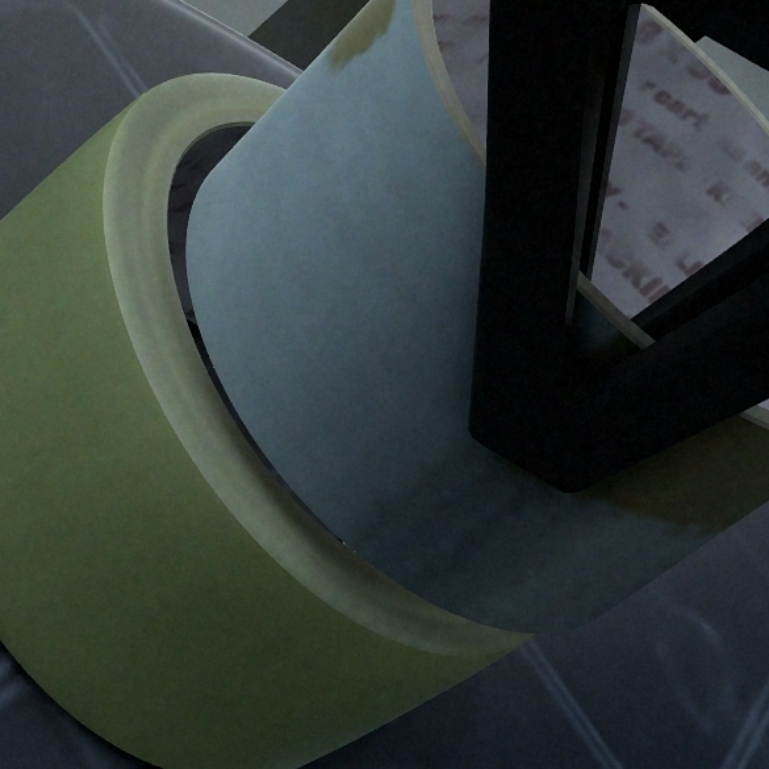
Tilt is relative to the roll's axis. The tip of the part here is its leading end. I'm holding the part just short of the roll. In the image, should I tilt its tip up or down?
Up
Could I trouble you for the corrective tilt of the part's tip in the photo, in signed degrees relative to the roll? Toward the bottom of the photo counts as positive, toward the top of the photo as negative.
-5°
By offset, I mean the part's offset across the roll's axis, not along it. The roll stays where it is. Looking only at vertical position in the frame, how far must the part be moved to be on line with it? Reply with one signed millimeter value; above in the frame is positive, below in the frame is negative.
+8.1 mm
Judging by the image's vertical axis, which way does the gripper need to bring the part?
Up
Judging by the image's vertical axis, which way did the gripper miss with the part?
Down
